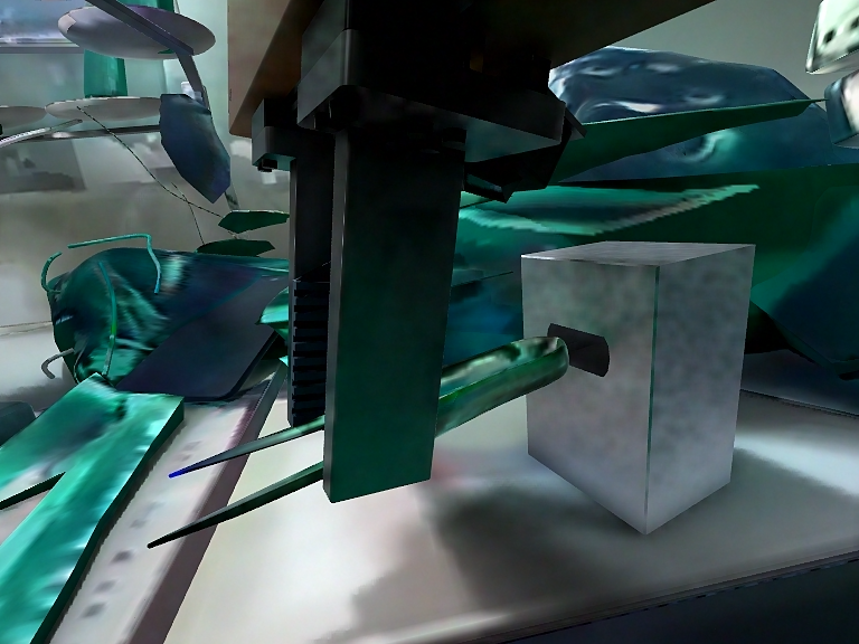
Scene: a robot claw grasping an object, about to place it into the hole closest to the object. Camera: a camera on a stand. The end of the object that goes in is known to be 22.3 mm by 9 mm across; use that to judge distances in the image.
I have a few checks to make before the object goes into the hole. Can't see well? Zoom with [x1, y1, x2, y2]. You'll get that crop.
[410, 240, 670, 500]
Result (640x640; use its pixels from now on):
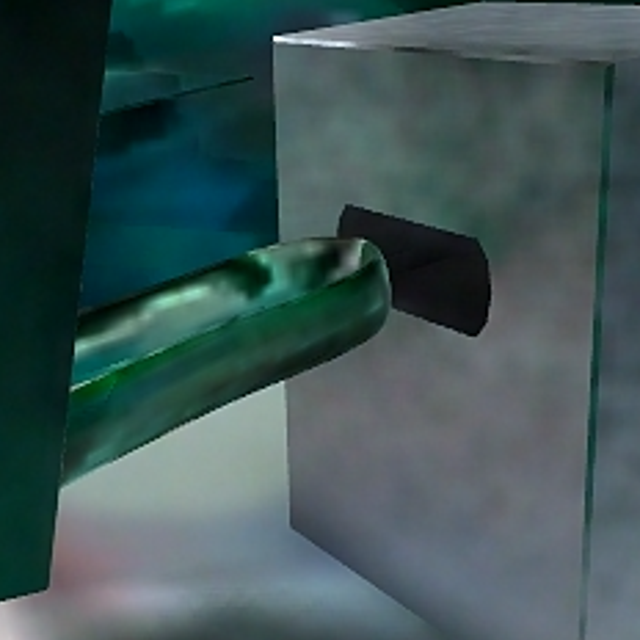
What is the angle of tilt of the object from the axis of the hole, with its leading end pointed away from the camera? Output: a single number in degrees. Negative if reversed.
-3.0
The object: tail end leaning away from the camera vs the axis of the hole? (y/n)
yes
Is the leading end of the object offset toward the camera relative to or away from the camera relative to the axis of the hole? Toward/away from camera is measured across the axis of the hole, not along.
away
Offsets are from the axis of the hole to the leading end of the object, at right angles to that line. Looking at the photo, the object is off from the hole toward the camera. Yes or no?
No
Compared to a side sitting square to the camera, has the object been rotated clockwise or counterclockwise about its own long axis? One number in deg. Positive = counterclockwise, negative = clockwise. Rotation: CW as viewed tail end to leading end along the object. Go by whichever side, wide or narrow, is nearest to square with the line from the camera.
-29.5
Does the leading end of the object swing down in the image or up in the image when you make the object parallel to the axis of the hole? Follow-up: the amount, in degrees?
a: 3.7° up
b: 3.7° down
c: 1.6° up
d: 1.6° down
b
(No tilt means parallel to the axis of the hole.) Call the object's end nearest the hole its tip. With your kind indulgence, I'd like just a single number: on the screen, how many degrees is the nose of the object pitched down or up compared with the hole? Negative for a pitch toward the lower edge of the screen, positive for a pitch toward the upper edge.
+3.7°
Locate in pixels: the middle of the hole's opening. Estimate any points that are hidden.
(407, 267)
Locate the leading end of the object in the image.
(373, 269)
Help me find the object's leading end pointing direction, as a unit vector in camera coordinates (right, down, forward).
[0.88, -0.27, 0.39]
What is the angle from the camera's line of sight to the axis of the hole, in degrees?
47.1
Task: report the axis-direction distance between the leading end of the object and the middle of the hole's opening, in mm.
3.1
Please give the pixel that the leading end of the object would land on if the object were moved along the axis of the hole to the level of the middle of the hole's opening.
(391, 264)
